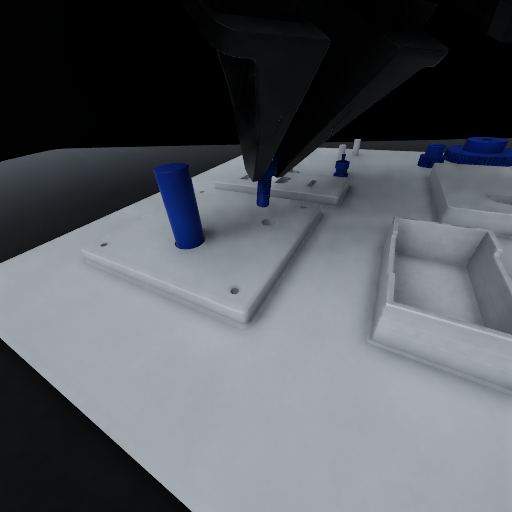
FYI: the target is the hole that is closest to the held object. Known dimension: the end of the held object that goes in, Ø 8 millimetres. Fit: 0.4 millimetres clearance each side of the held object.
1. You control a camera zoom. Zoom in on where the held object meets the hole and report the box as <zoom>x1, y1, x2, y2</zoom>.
<zoom>210, 150, 310, 250</zoom>
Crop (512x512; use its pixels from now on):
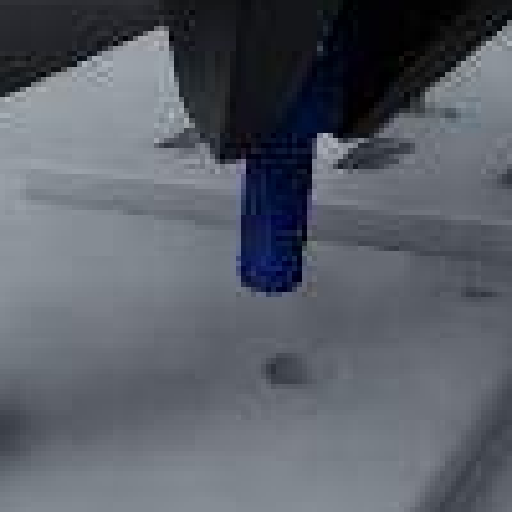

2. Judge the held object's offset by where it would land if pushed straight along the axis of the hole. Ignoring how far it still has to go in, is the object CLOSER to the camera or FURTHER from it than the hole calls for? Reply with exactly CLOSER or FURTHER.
FURTHER

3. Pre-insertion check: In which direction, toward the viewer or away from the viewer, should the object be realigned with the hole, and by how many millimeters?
Toward the viewer, 5.2 mm

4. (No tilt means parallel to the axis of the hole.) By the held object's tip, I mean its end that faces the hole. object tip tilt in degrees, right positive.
-6.5

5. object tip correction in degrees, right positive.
6.5

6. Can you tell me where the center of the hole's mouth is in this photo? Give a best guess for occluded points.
[301, 368]

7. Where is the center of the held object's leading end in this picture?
[269, 276]

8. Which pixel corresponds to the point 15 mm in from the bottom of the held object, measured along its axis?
[279, 160]

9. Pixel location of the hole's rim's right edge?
[337, 366]

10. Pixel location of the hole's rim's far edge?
[300, 351]

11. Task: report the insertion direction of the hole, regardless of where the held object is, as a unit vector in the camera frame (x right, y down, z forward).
[0.06, 0.81, 0.59]

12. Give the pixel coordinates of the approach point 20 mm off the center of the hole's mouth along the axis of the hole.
[297, 211]

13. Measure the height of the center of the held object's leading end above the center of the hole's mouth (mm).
10.0 mm

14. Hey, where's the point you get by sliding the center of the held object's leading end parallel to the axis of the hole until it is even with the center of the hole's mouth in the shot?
[272, 350]
